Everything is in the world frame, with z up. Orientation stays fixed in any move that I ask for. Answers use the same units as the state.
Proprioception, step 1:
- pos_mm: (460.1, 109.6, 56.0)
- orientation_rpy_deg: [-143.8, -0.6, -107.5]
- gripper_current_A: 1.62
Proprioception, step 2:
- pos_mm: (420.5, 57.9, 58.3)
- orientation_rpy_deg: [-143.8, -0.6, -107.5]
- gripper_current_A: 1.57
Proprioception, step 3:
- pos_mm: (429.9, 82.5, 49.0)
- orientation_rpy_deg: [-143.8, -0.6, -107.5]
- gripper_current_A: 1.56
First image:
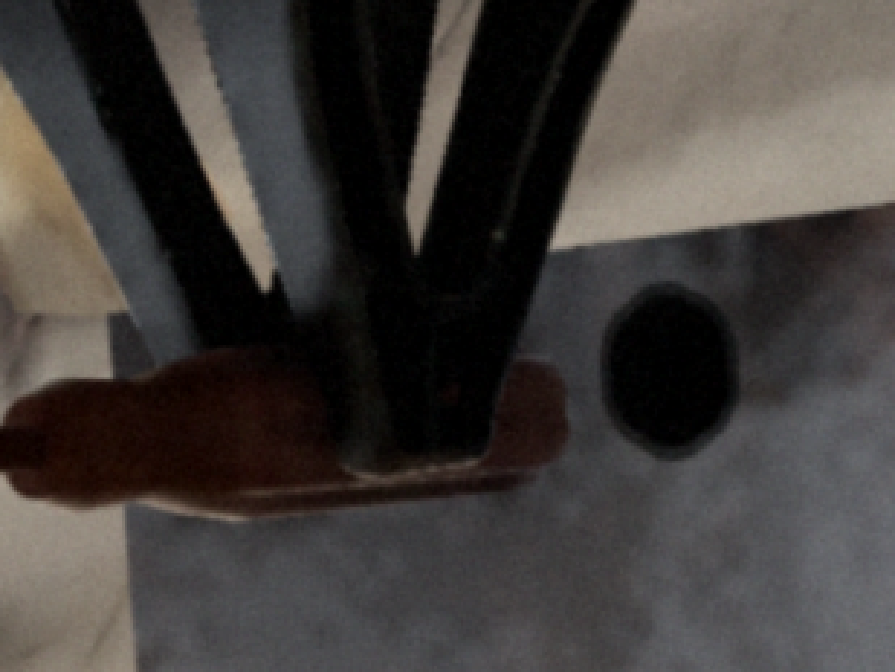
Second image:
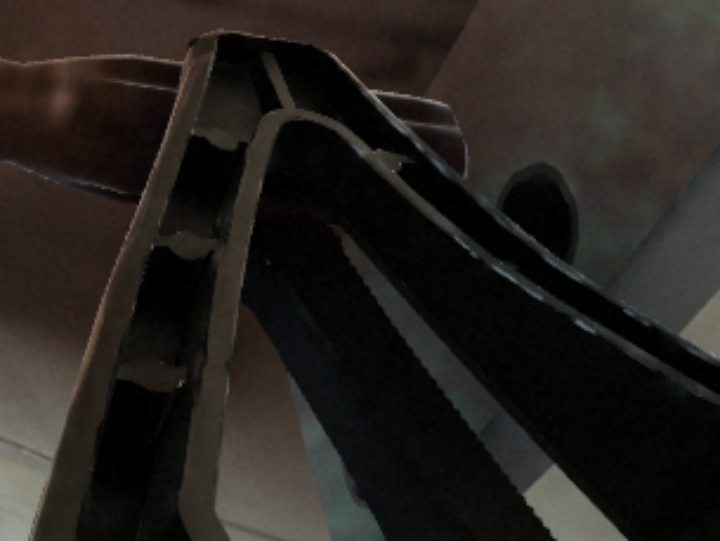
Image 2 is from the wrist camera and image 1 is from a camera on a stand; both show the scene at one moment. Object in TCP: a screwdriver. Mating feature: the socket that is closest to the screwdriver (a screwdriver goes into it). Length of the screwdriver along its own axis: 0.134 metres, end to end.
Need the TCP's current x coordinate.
429.9
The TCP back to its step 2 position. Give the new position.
(420.5, 57.9, 58.3)
